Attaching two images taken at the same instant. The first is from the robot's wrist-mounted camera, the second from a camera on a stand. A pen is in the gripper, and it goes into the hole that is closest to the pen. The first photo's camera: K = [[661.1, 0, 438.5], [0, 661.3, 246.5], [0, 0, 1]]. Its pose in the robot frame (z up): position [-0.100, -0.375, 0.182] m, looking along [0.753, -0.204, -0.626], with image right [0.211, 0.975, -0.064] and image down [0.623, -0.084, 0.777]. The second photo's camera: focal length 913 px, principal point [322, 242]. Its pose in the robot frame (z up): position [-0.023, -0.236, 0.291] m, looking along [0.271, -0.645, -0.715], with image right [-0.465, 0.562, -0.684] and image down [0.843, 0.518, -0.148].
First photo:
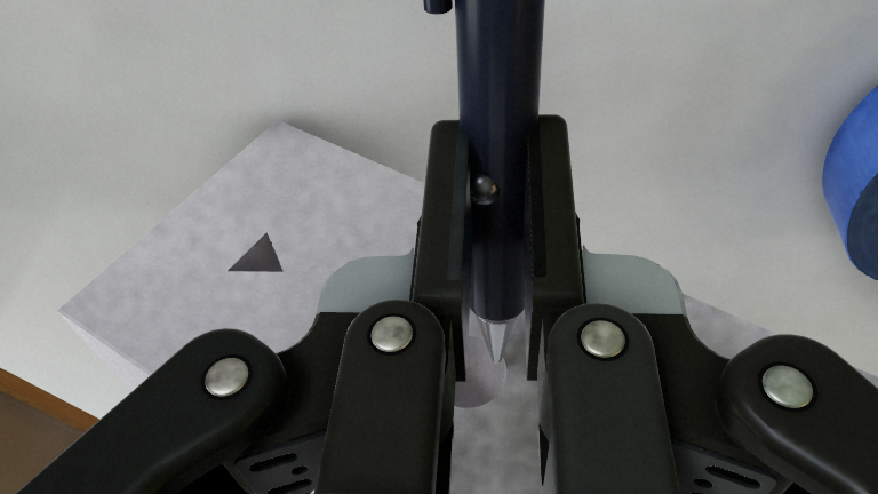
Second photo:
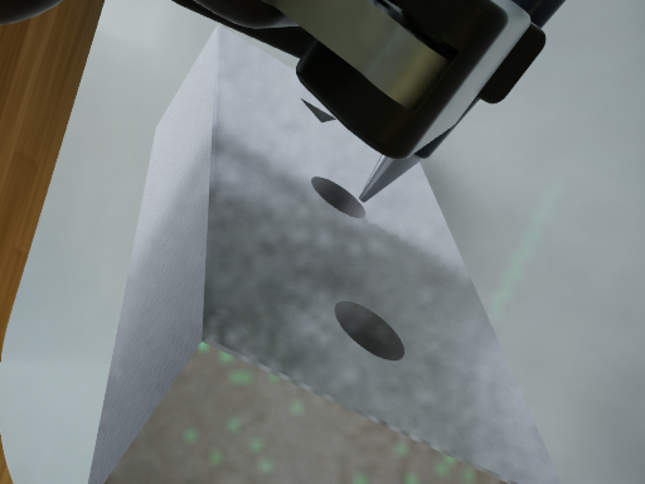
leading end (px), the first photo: [496, 360]
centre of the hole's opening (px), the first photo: [466, 370]
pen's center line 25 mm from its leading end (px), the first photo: [497, 283]
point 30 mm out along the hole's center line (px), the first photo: [461, 295]
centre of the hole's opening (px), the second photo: [338, 197]
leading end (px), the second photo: [361, 200]
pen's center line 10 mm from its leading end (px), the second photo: [384, 173]
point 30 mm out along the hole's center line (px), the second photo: [401, 109]
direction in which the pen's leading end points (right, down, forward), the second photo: [-0.63, 0.73, 0.27]
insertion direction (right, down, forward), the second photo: [-0.54, 0.76, 0.36]
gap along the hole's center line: 4.2 mm
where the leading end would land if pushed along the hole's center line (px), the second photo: [352, 212]
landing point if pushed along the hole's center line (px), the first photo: [496, 369]

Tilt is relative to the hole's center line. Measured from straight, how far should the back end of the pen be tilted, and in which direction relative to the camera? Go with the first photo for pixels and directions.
7.6°, toward the camera

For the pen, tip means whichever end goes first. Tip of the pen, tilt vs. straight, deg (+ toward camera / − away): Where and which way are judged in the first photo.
7.6°

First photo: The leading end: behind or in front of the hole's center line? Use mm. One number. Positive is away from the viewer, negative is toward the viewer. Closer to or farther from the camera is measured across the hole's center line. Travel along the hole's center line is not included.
0.2

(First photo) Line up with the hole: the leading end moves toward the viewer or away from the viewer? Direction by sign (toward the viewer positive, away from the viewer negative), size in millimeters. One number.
0.2

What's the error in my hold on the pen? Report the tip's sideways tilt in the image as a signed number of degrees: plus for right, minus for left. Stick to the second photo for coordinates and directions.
-4.8°

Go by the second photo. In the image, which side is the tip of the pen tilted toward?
Left
